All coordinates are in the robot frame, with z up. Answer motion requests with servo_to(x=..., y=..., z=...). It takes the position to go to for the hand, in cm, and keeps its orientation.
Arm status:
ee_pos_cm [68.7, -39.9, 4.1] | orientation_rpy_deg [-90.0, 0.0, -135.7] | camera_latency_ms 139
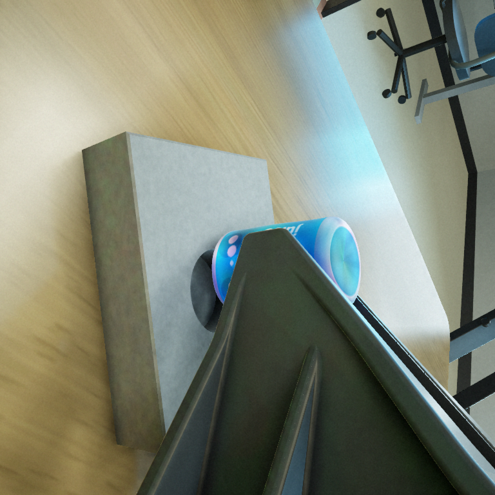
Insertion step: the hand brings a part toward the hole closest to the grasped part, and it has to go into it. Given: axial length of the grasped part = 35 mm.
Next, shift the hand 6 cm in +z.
servo_to(x=68.7, y=-39.9, z=10.1)
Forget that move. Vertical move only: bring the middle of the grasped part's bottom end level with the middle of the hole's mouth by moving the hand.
servo_to(x=68.7, y=-39.9, z=3.8)
